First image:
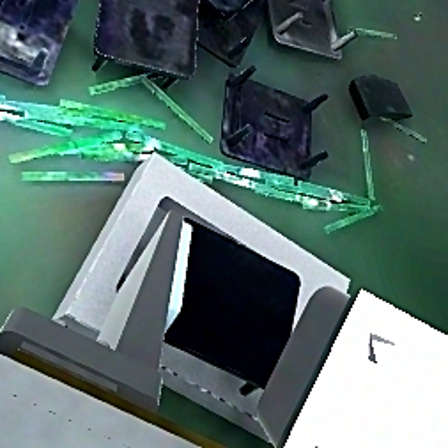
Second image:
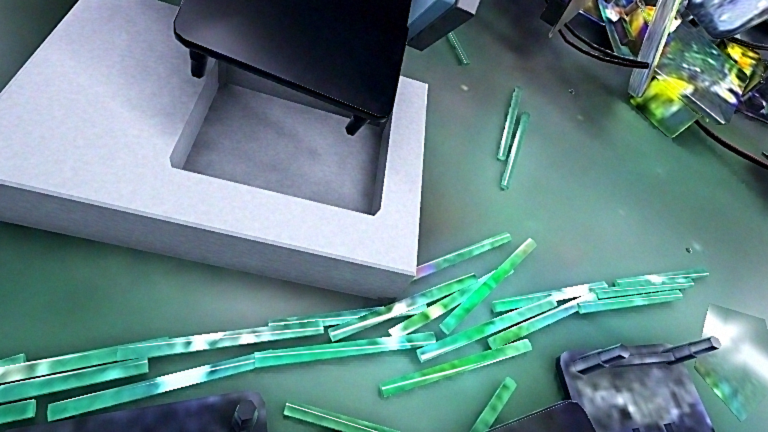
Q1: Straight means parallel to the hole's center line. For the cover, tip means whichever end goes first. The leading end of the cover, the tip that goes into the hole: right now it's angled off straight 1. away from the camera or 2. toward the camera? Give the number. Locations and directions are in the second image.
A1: 1

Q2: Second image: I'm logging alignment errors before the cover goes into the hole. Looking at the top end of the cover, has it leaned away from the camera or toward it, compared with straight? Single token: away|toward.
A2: toward

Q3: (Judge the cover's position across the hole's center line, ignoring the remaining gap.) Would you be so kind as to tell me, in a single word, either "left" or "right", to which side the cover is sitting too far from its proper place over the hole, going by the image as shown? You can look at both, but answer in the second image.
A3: left

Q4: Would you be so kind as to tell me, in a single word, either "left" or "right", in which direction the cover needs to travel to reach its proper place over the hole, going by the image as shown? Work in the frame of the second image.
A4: right

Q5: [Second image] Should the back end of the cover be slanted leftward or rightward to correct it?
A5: It should be slanted leftward.

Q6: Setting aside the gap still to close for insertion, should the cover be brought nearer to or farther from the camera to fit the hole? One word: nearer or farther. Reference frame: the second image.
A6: nearer
